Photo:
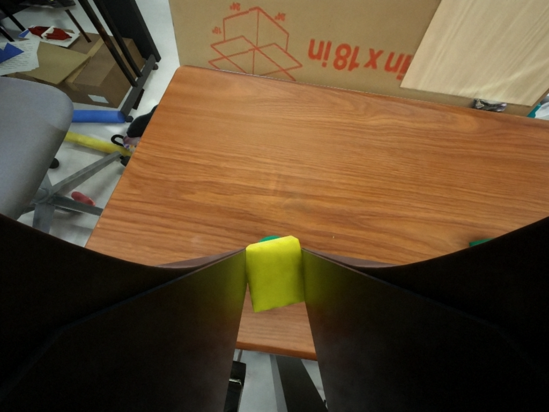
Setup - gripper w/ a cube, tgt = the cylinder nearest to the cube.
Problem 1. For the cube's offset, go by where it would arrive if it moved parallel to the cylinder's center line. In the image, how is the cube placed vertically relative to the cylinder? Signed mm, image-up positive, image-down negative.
-5 mm
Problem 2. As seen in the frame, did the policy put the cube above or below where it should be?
Below
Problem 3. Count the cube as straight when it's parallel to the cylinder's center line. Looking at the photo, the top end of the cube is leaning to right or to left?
left
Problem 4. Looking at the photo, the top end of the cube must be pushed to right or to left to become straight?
right
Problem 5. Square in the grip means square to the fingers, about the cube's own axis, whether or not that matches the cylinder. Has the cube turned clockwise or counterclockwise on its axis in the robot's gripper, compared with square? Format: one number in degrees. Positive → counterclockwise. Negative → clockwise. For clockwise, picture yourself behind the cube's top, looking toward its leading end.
+11
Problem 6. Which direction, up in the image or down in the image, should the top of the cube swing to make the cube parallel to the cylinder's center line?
Up
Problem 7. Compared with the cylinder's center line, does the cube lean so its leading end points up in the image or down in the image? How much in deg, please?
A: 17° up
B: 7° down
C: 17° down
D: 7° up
A
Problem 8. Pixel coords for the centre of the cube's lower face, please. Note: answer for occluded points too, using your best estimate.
(275, 263)
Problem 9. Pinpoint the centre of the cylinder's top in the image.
(273, 257)
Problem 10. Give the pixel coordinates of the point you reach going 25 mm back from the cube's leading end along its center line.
(275, 274)
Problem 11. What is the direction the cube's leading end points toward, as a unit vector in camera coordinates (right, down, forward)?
[-0.01, 0.09, 1.00]
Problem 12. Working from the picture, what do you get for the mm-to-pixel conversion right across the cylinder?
1.5
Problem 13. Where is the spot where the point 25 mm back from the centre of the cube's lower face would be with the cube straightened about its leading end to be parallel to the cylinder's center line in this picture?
(278, 258)
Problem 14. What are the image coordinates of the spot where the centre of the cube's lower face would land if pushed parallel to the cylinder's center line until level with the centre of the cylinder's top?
(274, 264)
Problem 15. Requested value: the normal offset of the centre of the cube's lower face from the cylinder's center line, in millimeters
5 mm
